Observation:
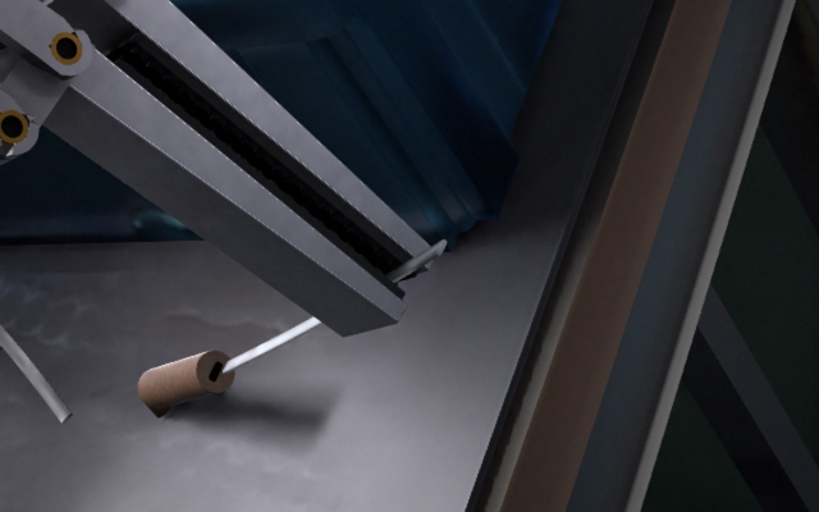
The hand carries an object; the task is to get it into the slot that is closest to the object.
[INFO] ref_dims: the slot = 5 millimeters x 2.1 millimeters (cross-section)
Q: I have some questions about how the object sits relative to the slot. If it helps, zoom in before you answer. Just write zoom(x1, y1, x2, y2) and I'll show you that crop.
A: zoom(190, 300, 320, 430)
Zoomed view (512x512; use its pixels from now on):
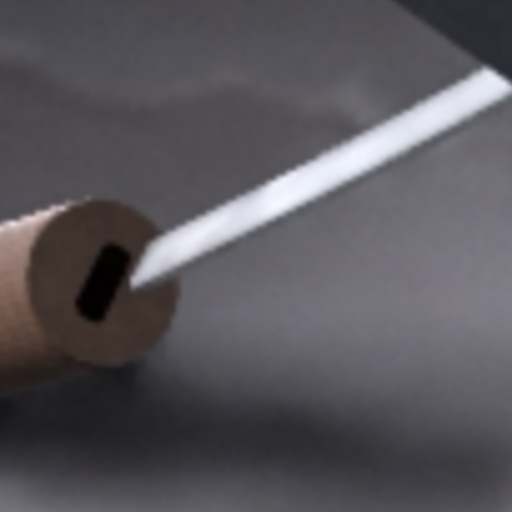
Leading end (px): x=146, y=266
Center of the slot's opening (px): x=103, y=282
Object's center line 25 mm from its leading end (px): x=290, y=186
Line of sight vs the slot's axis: 26 deg
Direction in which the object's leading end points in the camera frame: [-0.41, 0.23, 0.88]
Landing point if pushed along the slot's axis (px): x=128, y=271
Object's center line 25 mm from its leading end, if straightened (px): x=329, y=213
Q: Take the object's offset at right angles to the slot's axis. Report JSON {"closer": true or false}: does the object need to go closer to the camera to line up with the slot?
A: {"closer": true}
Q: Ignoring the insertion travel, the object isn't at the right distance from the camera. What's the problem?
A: It's too far from the camera.
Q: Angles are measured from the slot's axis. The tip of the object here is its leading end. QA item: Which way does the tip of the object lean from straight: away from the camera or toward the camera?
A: The tip leans 4° away from the camera.
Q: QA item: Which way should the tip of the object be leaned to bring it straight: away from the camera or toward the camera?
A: The tip should be leaned 4° toward the camera.
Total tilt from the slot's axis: 6 deg
